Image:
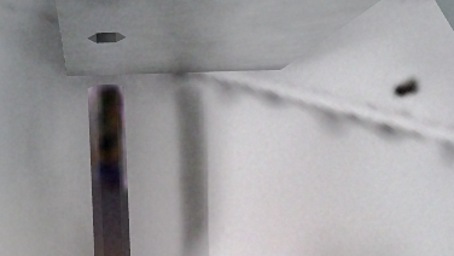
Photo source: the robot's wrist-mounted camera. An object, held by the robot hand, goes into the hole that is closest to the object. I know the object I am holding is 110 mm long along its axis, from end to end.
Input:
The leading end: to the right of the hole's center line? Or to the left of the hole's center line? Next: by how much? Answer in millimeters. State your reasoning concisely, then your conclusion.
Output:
Leading end at [105, 87], hole at [106, 37]
Gap along the axis ≈ 8.3 mm
Pushed straight in, it lands at [103, 31]
Its miss has a component of 2.7 px to the left
Scale that way ≈ 6.58 px/mm
Offset = 2.7 / 6.58 = 0.4 mm
Answer: 0.4 mm left
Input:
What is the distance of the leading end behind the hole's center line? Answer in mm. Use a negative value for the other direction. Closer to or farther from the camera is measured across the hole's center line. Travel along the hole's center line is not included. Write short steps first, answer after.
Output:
Leading end at [105, 87], hole at [106, 37]
Gap along the axis ≈ 8.3 mm
Pushed straight in, it lands at [103, 31]
Its miss has a component of 6.2 px toward the viewer
Scale that way ≈ 1.91 px/mm
Offset = 6.2 / 1.91 = 3.2 mm
Answer: -3.2
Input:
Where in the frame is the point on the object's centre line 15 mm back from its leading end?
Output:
[109, 187]
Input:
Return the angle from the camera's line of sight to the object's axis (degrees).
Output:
78
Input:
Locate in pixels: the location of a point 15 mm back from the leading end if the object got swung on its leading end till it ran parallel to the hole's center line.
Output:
[108, 188]
